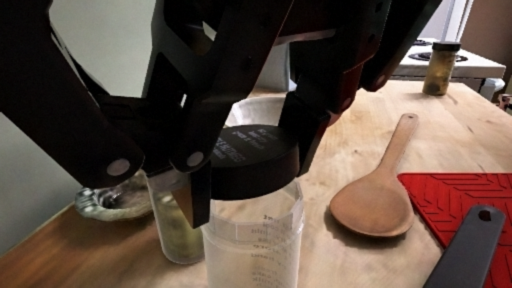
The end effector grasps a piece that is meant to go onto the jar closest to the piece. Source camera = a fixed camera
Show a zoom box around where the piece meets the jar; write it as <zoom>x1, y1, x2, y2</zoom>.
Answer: <zoom>110, 68, 330, 288</zoom>
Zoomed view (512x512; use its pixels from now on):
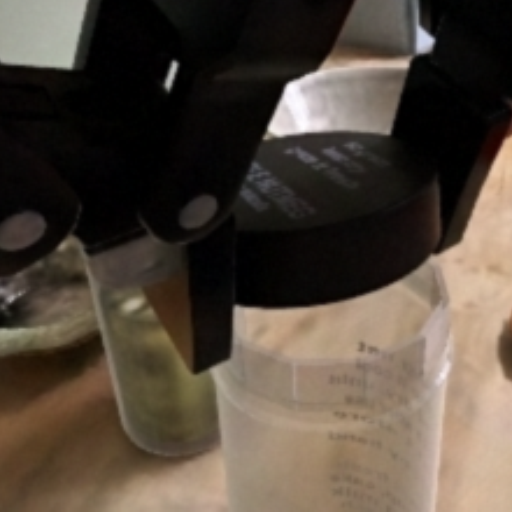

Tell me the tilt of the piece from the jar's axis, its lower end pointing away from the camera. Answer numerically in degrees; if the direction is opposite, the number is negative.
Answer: -5

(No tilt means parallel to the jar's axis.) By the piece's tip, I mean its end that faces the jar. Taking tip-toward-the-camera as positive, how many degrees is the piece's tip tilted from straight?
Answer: 5 degrees

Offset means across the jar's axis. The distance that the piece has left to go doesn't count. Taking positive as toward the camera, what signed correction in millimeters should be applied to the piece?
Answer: +7.4 mm

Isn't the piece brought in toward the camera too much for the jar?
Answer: No

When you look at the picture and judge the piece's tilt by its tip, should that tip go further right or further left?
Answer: The tip should go further left.

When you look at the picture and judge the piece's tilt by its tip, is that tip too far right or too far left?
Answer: The tip is too far right.

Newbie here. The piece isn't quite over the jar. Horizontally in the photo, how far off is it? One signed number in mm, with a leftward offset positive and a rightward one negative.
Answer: +3.8 mm

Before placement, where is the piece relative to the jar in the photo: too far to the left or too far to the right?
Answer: It's too far to the left.

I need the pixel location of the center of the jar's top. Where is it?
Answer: (330, 283)

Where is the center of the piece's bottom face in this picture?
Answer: (307, 237)

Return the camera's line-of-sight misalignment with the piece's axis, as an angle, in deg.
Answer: 64°

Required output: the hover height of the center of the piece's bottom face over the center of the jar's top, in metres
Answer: 0.0057 m

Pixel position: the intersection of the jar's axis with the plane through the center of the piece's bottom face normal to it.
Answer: (329, 257)
